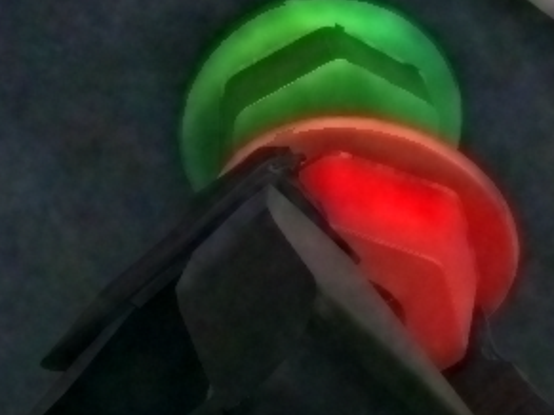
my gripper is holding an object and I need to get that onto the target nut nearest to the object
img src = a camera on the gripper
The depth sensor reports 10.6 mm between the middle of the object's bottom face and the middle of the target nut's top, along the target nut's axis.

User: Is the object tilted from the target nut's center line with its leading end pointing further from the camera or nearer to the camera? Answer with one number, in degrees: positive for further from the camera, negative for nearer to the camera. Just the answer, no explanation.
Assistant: -11
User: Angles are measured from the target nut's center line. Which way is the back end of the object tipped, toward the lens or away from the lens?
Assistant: Away from the lens
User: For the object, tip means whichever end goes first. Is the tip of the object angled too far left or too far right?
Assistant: Too far right
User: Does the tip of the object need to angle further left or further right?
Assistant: Further left
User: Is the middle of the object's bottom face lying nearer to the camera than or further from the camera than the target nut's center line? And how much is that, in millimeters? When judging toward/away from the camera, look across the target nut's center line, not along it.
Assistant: 3.1 mm further
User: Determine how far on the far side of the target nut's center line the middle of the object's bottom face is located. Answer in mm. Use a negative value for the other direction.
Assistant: 3.1
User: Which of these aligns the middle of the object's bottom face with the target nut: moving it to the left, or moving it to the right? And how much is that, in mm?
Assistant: 0.5 mm left
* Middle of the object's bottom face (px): (362, 232)
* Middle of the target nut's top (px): (335, 169)
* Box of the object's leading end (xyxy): [210, 111, 519, 342]
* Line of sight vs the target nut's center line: 26°
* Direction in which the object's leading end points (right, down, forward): [0.16, -0.60, 0.78]
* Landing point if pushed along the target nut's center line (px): (347, 190)
